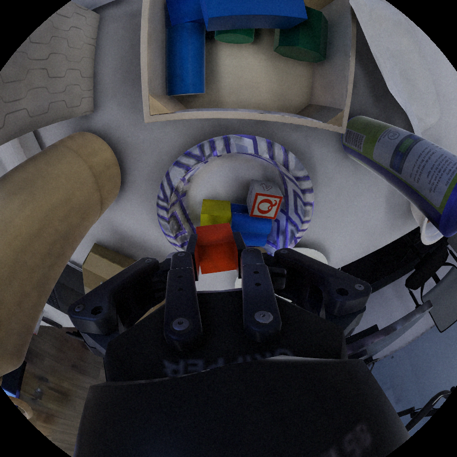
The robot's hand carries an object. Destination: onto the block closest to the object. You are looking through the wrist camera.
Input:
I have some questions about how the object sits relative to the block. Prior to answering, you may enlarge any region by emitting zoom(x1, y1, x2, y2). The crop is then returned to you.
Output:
zoom(170, 200, 270, 300)
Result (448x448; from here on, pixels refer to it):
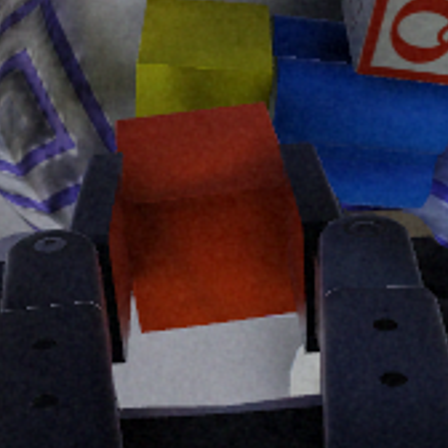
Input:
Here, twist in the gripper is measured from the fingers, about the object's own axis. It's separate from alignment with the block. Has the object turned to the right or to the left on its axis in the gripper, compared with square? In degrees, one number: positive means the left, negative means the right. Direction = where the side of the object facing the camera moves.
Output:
+2.1
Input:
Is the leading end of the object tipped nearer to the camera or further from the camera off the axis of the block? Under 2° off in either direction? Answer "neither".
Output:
Further
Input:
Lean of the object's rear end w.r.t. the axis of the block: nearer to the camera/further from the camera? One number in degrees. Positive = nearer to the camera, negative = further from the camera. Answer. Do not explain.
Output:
+9.3
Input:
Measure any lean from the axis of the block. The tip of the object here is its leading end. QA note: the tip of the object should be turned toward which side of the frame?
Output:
Right
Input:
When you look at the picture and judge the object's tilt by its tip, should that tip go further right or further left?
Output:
The tip should go further right.
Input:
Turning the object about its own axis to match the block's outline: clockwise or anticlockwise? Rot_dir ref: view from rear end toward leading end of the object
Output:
Clockwise
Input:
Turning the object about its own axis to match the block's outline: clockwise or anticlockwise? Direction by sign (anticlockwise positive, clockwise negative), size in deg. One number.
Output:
-8.4
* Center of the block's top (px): [200, 122]
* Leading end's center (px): [197, 173]
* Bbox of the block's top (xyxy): [133, 63, 274, 175]
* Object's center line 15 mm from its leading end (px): [204, 217]
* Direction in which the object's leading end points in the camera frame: [-0.16, -0.49, 0.86]
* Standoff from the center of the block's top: 1.97 cm
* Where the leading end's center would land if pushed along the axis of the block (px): [199, 112]
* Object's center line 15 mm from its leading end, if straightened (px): [195, 227]
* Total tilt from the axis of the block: 11.2°
